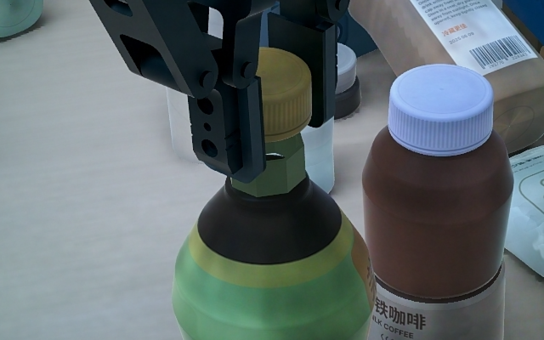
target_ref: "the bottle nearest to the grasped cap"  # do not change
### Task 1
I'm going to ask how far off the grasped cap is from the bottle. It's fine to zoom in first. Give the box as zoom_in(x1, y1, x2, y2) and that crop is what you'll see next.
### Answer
zoom_in(220, 20, 400, 200)
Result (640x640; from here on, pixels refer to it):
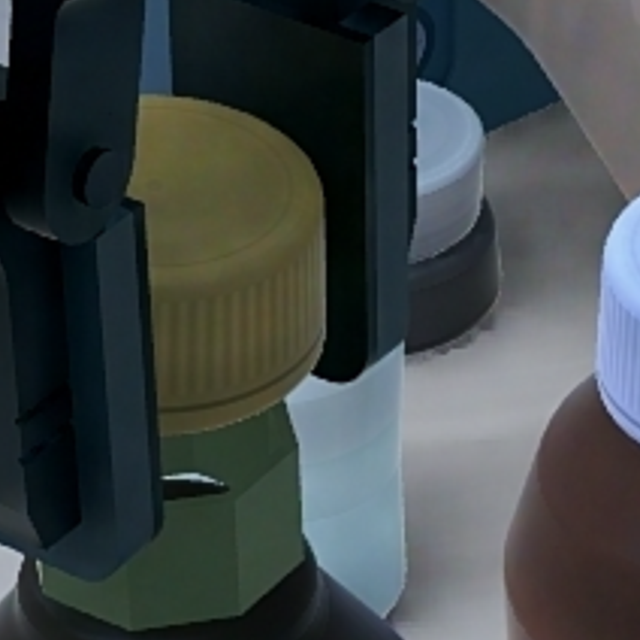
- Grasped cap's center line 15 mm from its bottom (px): [153, 198]
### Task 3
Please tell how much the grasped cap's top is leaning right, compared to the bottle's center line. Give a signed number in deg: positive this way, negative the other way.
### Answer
3.8
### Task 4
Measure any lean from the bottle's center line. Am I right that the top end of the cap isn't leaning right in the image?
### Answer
No
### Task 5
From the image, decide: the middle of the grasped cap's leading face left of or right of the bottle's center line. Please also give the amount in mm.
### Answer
Left, 0.3 mm
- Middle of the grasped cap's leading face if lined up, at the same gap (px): [153, 334]
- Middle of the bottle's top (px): [159, 431]
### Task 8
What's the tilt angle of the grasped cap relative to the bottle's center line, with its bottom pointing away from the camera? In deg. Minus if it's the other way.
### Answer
3.2
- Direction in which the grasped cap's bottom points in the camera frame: [-0.02, 0.77, 0.63]
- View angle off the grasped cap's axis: 53.1°
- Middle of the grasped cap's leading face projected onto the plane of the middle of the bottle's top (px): [156, 430]
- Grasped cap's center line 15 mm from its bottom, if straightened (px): [142, 193]
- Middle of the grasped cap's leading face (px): [150, 333]
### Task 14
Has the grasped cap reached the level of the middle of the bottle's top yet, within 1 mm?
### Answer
No
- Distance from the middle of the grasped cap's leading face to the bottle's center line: 0.3 mm
